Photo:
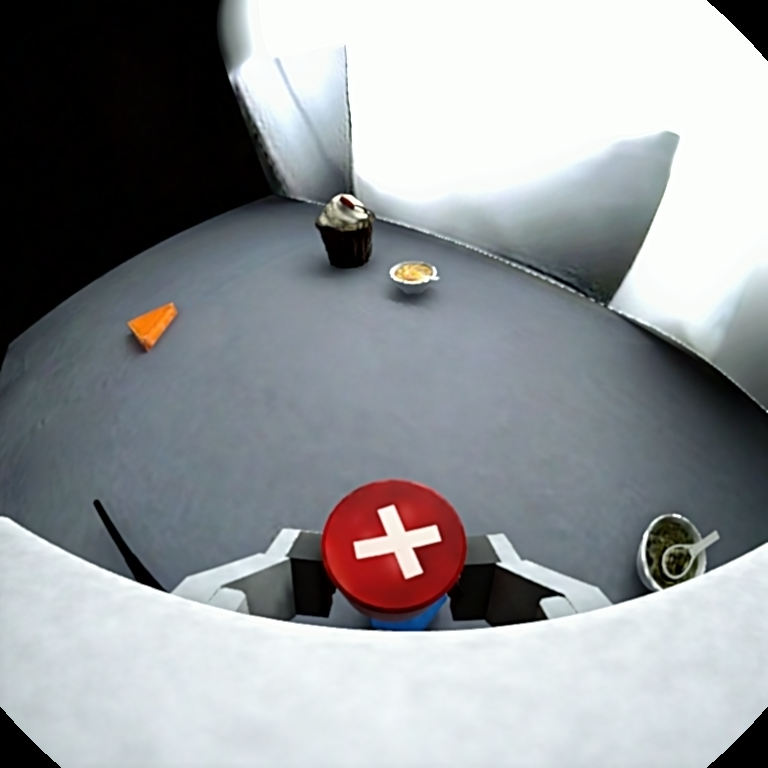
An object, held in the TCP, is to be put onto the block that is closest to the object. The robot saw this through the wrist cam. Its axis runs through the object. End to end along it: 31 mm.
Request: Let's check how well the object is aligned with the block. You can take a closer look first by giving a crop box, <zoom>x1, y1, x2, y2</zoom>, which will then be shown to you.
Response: <zoom>290, 490, 460, 660</zoom>
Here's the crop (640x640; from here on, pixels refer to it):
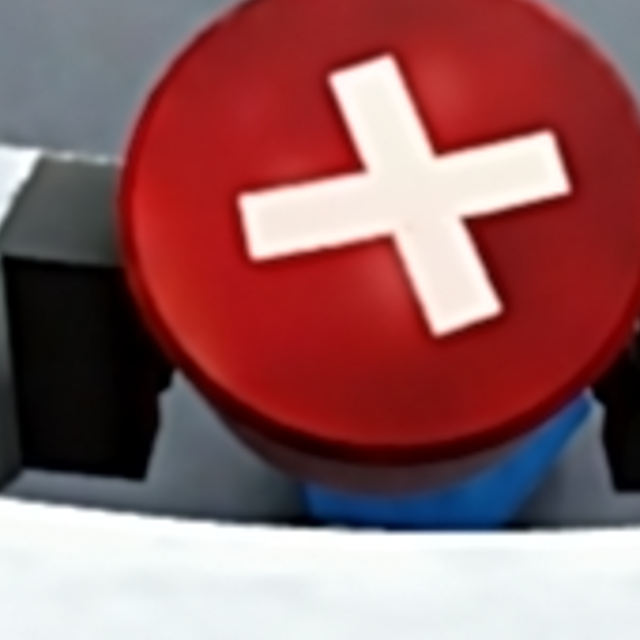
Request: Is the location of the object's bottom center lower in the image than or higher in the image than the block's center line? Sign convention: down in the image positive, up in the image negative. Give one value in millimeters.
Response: -2.6
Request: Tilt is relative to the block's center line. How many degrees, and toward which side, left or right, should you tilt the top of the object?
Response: 4 degrees, left
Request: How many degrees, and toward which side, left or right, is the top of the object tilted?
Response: 4 degrees, right
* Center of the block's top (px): [422, 390]
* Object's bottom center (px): [384, 306]
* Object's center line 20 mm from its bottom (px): [389, 241]
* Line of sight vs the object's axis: 12°
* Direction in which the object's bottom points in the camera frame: [0.00, 0.68, 0.73]
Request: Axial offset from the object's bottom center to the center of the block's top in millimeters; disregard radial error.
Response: Hard to tell from nearly end-on: about 21 to 35 mm. A look from the side would help.
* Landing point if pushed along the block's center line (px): [399, 365]
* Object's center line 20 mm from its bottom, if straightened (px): [367, 242]
